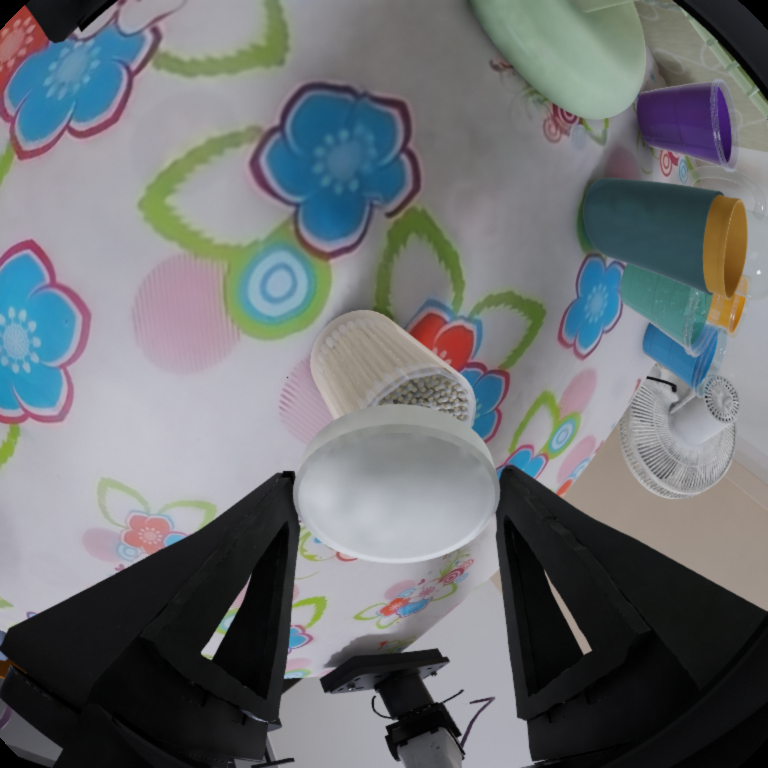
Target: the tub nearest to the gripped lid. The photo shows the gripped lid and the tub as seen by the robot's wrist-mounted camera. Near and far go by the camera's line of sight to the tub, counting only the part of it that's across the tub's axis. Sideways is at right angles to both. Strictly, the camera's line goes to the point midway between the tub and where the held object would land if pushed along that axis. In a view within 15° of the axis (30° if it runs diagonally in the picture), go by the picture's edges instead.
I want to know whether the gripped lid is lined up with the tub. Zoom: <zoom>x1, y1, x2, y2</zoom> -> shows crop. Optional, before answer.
<zoom>180, 190, 610, 620</zoom>
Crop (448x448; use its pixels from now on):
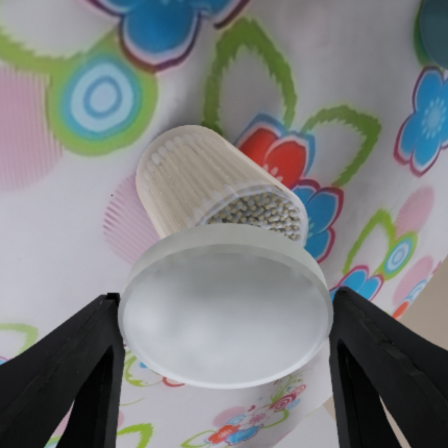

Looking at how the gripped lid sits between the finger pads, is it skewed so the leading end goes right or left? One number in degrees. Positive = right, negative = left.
-1

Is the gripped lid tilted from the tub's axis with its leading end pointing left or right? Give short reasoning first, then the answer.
Leading end at (226, 308)
10 mm back along its center line: (226, 337)
If it were straight, that would be at (242, 334)
The difference has a component of 13.9 px left
At about 3.98 px/mm, that's 13.9 / 3.98 = 3.5 mm
Its back end leans asin(3.5 / 10) = 20° that way, so its leading end points right
=> Right

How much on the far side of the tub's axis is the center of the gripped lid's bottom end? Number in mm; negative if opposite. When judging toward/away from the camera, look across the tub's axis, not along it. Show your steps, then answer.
Leading end at (226, 308), tub at (249, 251)
Gap along the axis ≈ 32.0 mm
Pushed straight on, it lands at (185, 245)
Its miss has a component of 42.5 px to the near side
Scale that way ≈ 2.12 px/mm
Offset = 42.5 / 2.12 = 20.0 mm
=> -20.0

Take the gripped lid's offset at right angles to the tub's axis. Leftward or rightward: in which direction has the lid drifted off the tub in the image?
Leftward
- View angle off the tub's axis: 45°
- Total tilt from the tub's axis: 23°
